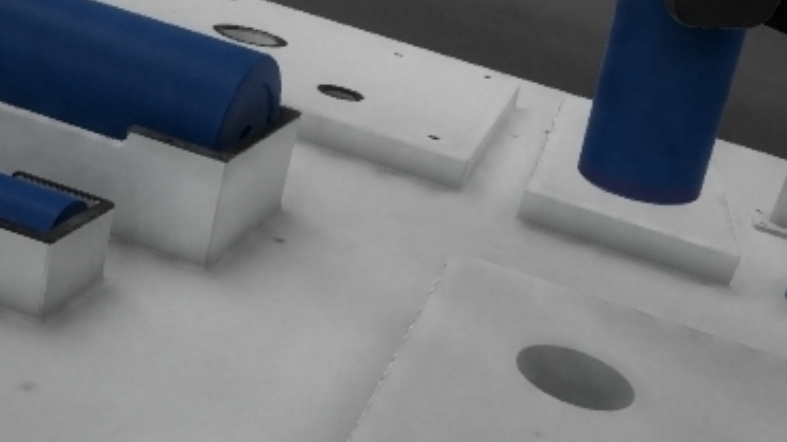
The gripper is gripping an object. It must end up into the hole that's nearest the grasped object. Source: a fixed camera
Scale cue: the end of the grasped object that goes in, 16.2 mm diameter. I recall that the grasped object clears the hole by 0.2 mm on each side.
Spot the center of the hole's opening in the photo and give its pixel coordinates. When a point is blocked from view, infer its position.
(575, 375)
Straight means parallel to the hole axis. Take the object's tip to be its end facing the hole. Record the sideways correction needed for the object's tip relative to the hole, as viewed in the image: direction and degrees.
Left, 4.5°
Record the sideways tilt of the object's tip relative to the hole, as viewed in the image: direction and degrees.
Right, 4.5°
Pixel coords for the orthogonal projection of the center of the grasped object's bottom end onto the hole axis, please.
(643, 188)
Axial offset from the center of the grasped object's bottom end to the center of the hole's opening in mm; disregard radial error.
28 mm
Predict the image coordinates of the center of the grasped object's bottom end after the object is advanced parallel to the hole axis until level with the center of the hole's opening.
(570, 369)
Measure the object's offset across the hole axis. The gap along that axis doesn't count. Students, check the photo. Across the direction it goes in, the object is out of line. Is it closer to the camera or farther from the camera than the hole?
Farther
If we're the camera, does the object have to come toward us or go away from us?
toward us
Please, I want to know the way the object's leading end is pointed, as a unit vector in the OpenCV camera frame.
[-0.18, 0.92, 0.36]
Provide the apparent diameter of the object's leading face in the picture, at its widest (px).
126 px
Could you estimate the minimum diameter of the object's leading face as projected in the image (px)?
35 px
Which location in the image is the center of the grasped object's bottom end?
(637, 183)
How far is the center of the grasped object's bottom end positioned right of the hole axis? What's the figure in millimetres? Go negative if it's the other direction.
-1
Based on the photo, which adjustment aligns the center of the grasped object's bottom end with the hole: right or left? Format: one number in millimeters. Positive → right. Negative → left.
1
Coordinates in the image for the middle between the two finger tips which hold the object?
(672, 6)
